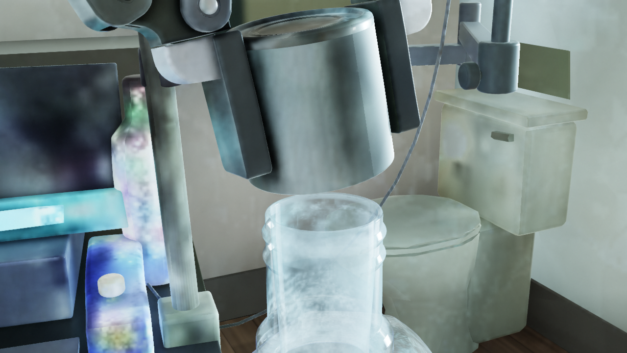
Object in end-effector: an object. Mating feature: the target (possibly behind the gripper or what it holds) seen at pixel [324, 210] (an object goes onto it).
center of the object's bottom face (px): (320, 165)
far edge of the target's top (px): (323, 190)
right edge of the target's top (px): (383, 209)
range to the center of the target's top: 19.9 cm
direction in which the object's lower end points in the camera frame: [0.15, 0.92, 0.36]
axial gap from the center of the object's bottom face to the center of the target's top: 12.8 mm
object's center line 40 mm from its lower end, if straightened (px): (319, 25)
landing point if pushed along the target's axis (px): (320, 207)

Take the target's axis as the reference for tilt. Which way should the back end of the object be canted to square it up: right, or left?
It should be canted right.

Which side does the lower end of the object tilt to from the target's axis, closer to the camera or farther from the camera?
farther

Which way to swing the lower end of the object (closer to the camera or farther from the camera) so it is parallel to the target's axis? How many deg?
closer, 4°
